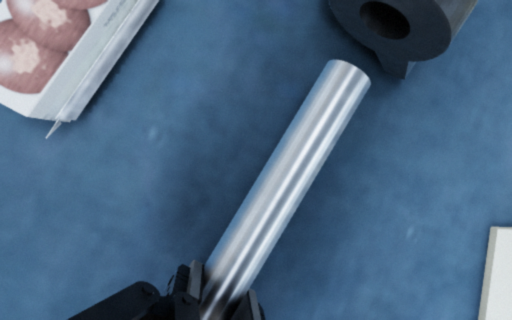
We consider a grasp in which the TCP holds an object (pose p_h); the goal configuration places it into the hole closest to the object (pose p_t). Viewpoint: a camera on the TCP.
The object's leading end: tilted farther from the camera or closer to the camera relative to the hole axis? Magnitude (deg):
farther, 2 deg
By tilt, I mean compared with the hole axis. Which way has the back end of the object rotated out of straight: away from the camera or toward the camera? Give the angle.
Toward the camera, 2°
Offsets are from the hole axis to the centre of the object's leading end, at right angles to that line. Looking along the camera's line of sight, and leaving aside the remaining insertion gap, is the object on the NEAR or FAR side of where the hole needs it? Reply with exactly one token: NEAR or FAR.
FAR
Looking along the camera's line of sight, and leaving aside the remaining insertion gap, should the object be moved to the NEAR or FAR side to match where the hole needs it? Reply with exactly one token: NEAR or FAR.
NEAR
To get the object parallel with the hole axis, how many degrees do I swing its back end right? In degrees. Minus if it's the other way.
-2
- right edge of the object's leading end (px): [369, 86]
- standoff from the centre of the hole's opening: 30.9 mm
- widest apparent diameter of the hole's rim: 55 px
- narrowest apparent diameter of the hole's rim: 31 px
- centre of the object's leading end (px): [348, 74]
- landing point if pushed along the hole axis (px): [377, 30]
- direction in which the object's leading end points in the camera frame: [0.52, -0.85, 0.05]
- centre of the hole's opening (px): [383, 21]
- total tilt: 3 deg
